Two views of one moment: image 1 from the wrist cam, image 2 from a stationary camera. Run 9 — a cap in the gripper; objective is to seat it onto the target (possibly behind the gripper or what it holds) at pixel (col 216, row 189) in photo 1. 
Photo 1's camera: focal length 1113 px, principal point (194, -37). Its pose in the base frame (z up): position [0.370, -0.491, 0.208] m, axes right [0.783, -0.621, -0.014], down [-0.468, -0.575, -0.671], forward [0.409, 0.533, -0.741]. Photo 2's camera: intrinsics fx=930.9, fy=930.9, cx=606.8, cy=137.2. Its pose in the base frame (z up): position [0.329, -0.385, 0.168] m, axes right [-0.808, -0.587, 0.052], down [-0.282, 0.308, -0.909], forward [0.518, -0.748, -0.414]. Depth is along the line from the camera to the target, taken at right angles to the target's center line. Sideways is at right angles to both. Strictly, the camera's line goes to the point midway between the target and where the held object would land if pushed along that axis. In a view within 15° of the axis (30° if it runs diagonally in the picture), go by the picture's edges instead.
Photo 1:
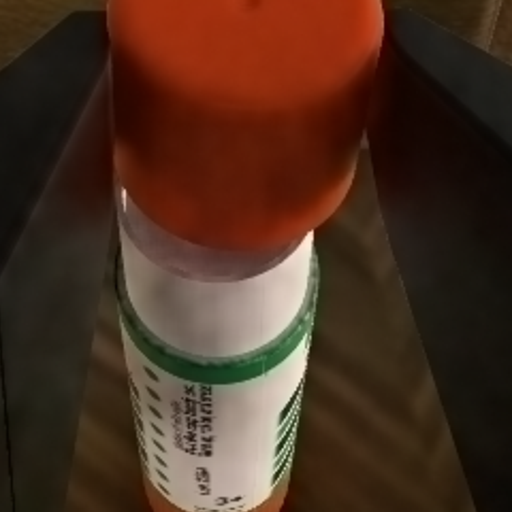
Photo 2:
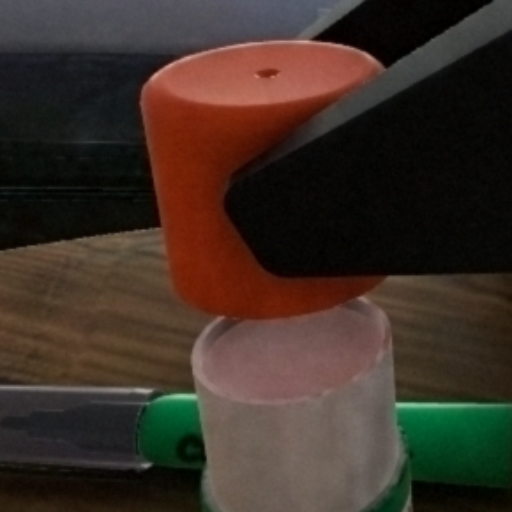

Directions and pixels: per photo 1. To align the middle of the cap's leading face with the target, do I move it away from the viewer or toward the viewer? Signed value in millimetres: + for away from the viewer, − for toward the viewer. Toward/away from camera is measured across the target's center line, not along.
0.4
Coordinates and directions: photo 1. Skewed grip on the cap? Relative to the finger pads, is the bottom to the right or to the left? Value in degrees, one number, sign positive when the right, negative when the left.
0
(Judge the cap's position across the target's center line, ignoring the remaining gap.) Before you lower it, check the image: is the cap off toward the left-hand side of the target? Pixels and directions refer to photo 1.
No
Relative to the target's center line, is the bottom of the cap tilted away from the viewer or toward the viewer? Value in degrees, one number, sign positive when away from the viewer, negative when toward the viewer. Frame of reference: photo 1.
-1
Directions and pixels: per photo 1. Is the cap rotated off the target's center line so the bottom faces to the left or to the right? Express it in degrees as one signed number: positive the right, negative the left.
-2
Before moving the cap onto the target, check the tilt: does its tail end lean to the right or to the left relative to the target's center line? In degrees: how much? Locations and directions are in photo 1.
right, 2 degrees
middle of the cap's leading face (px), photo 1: (234, 142)
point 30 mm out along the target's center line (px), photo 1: (216, 22)
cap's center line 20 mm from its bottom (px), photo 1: (244, 21)
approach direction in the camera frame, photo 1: [0.01, 0.67, 0.74]
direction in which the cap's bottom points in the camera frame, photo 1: [-0.02, 0.69, 0.73]
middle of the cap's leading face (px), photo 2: (291, 259)
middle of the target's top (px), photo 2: (294, 340)
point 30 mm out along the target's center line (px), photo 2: (269, 111)
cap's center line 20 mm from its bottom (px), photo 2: (270, 100)
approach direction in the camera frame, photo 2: [-0.05, 0.91, 0.41]
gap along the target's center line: 10.3 mm
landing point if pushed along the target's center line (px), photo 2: (298, 330)
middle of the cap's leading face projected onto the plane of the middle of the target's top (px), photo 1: (233, 192)
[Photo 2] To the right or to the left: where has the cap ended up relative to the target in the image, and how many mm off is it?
To the right, 0.6 mm
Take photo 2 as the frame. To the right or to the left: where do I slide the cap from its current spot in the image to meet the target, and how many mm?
To the left, 0.6 mm
